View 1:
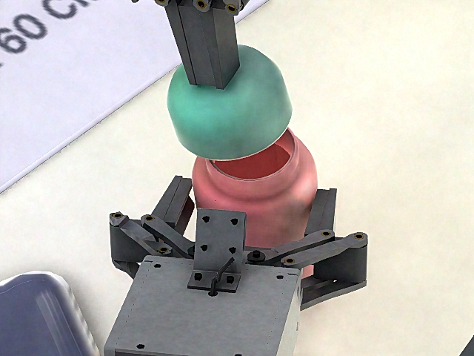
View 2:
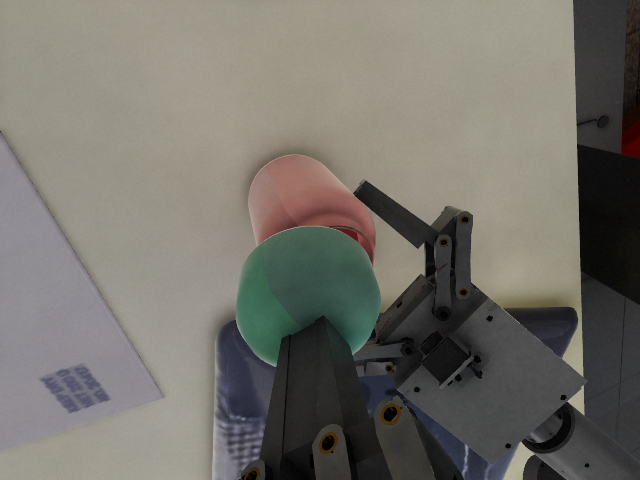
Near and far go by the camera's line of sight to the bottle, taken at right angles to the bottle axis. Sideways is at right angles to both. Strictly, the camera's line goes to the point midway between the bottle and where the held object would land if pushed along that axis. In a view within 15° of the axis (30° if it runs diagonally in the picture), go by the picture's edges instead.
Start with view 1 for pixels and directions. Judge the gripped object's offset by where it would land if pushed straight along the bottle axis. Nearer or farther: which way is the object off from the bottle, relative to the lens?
Farther
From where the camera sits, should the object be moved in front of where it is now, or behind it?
in front
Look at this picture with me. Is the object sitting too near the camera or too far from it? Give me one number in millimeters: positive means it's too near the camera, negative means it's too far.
-14.7 mm
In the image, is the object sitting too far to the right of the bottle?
No
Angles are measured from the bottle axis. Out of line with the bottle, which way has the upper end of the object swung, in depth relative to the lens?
Away from the lens
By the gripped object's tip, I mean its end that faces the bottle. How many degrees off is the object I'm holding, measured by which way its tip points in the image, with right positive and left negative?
8°
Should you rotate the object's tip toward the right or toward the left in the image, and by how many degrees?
Toward the left, 8°
